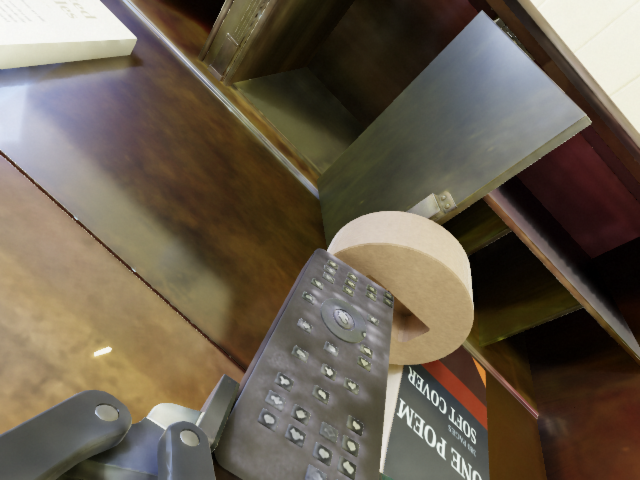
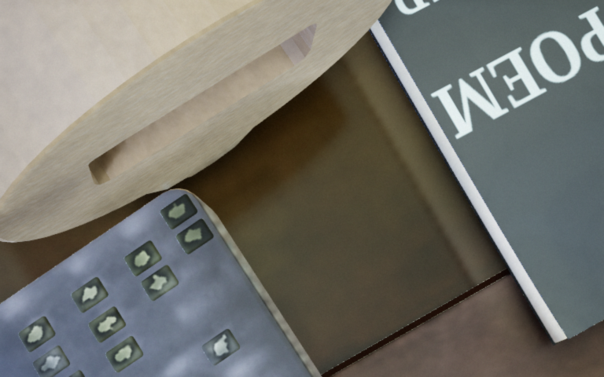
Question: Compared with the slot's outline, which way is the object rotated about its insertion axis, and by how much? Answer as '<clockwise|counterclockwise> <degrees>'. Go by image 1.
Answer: counterclockwise 11

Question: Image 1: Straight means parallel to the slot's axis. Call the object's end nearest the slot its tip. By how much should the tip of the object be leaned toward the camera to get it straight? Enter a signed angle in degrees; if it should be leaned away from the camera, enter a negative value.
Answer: 7°

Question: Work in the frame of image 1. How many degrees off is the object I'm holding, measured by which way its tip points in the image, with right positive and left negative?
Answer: -3°

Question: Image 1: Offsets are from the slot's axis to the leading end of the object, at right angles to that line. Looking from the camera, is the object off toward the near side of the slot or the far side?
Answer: Near side

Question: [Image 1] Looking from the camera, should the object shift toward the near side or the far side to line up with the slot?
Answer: Far side

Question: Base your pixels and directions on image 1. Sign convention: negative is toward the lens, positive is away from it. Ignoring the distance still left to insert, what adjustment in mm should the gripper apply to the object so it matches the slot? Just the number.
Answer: 31.9

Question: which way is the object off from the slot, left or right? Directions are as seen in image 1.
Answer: left

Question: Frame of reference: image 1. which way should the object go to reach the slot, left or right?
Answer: right
